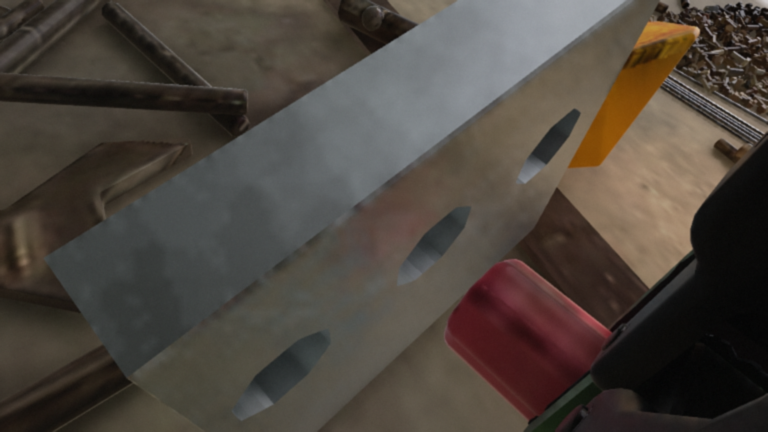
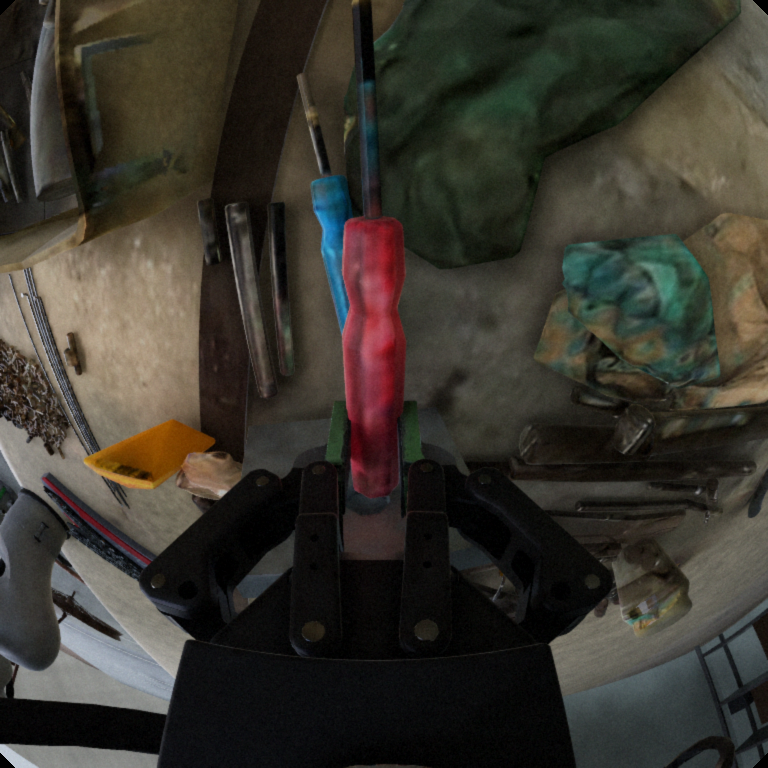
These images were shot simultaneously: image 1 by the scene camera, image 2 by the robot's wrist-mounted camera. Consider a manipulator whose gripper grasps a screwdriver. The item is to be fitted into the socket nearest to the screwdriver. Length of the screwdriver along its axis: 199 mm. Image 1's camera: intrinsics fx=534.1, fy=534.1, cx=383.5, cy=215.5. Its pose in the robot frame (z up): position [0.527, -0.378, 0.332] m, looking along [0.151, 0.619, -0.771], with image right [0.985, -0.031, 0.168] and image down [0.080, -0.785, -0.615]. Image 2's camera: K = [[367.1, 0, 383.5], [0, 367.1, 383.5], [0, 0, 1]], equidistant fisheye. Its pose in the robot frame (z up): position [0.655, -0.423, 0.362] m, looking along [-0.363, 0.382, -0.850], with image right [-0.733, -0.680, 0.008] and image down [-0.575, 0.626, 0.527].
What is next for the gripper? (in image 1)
Swing the screwdriver's rear end 2.3° down in the image and 2.1° farther from the camera, pivoting on its leading end. Move the screwdriver 2 mm up in the image and 5 mm farther from the camera. Then push it straight in.
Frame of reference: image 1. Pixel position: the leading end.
(474, 295)
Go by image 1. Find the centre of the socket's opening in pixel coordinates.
(434, 246)
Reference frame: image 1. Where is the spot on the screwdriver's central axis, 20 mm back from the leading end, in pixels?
(550, 360)
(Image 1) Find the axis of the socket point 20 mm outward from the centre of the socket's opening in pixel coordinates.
(499, 305)
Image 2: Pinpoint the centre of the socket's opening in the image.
(366, 497)
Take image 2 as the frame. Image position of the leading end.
(375, 482)
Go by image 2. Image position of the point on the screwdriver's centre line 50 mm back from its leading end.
(373, 404)
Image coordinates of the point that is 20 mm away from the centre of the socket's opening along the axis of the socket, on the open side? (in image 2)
(365, 471)
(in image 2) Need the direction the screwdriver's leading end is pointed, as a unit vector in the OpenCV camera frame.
[0.00, 0.82, 0.57]
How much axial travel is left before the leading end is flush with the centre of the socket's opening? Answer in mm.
15 mm
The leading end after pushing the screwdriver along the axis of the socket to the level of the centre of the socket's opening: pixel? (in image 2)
(375, 501)
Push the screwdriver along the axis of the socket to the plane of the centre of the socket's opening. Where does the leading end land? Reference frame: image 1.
(423, 248)
